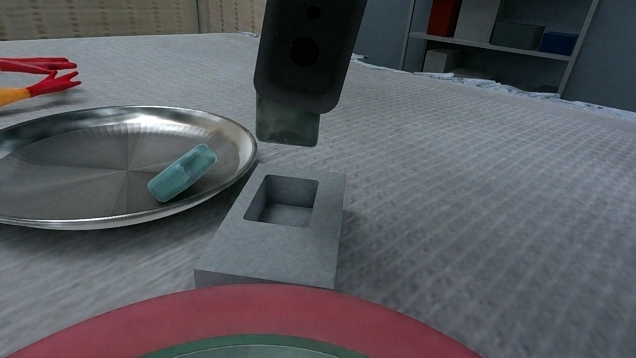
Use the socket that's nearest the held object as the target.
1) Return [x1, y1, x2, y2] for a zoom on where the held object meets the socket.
[170, 80, 430, 340]
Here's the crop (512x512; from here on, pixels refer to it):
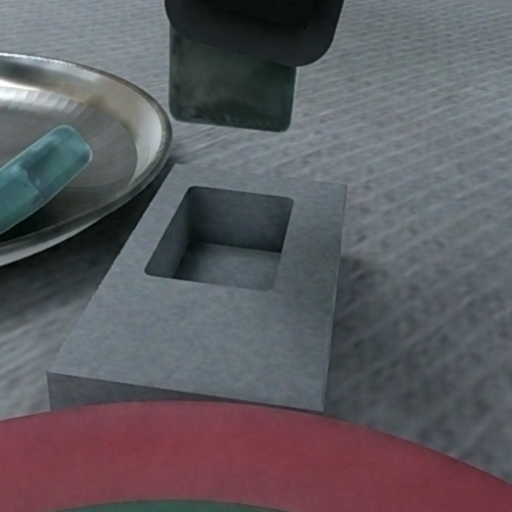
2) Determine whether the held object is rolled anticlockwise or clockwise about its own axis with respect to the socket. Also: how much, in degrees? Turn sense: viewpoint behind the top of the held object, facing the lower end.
anticlockwise, 4°
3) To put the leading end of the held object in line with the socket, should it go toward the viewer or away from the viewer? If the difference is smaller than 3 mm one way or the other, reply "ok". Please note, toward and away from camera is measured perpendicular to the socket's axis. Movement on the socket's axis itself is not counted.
away
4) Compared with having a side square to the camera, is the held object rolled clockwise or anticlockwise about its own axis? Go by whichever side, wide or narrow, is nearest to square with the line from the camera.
clockwise
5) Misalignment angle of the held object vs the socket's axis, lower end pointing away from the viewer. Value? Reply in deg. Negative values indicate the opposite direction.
0
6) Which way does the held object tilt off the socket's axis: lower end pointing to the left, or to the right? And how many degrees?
left, 1°
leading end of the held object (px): (239, 99)
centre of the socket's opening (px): (226, 232)
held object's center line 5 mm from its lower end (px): (241, 70)
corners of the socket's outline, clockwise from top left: (190, 184), (294, 198), (271, 292), (141, 274)
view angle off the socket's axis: 59°
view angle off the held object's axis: 69°
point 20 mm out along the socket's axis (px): (229, 143)
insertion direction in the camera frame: [-0.08, 0.88, 0.47]
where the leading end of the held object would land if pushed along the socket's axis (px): (232, 266)
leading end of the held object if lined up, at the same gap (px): (232, 74)
